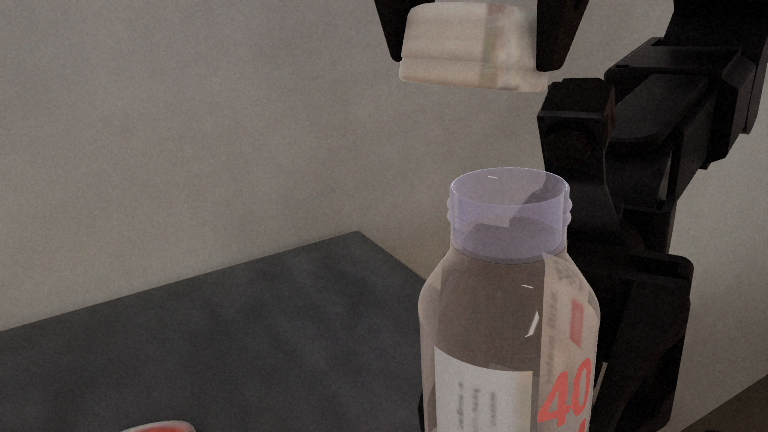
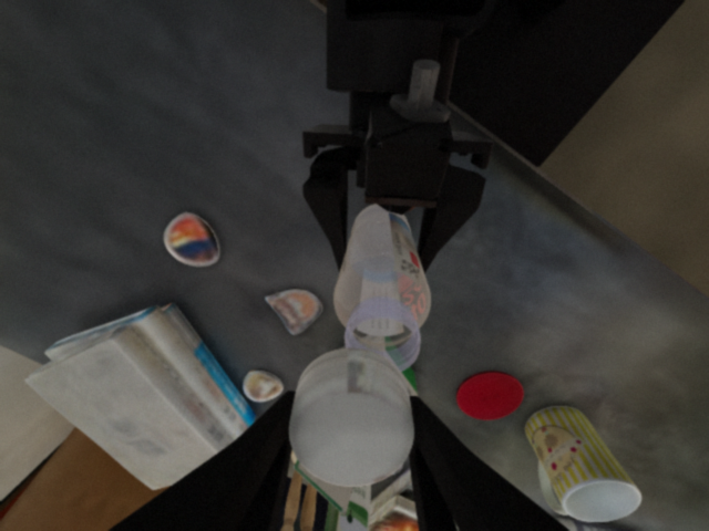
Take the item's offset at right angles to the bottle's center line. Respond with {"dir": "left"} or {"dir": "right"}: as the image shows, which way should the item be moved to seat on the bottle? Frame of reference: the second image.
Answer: {"dir": "right"}

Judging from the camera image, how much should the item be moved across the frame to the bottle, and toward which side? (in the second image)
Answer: 11.5 mm toward the right

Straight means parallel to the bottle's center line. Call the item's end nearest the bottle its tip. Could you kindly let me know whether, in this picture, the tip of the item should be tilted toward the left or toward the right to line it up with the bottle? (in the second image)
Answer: The tip should be tilted toward the right.

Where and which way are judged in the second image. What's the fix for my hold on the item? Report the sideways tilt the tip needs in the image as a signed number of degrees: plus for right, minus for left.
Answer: 4°

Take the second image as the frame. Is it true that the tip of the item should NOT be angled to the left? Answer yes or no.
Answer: yes

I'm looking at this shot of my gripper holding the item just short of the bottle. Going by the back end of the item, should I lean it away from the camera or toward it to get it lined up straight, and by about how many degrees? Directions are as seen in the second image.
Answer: Away from the camera, 10°

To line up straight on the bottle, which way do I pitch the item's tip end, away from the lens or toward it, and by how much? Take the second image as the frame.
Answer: Toward the lens, 10°

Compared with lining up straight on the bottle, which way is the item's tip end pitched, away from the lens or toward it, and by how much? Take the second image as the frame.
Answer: Away from the lens, 10°
